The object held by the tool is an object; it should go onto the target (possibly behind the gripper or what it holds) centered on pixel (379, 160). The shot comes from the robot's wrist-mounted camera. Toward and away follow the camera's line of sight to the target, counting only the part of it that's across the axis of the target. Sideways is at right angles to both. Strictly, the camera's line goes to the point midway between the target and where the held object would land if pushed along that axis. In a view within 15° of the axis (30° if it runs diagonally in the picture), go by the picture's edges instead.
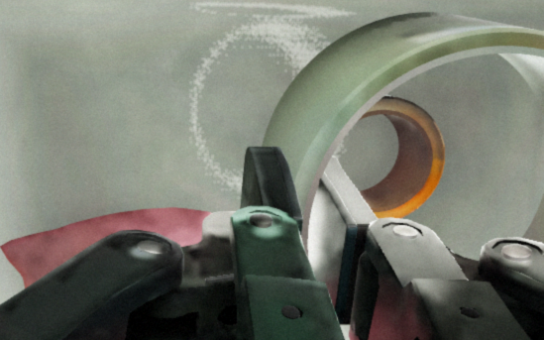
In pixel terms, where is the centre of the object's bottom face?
(411, 173)
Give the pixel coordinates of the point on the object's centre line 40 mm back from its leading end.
(472, 225)
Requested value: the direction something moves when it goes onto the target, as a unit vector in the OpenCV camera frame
[-0.12, -0.19, 0.97]
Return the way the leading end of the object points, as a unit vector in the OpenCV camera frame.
[-0.01, -0.26, 0.96]
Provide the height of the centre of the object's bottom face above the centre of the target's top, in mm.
46.3 mm
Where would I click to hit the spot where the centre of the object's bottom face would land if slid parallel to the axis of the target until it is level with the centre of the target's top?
(349, 144)
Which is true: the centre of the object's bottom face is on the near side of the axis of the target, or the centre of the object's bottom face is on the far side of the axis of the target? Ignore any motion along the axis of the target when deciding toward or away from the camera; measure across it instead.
near side
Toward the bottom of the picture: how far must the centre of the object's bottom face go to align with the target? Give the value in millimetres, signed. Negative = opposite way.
0.5
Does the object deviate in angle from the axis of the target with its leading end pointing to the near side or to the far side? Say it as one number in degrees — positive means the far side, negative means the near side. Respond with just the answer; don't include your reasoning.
4
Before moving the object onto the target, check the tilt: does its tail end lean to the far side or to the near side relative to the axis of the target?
near side
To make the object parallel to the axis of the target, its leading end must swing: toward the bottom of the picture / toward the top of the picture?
down
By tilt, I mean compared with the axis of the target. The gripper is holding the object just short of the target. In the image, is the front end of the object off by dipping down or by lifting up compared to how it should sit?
up
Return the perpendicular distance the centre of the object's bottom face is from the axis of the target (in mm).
12.2 mm
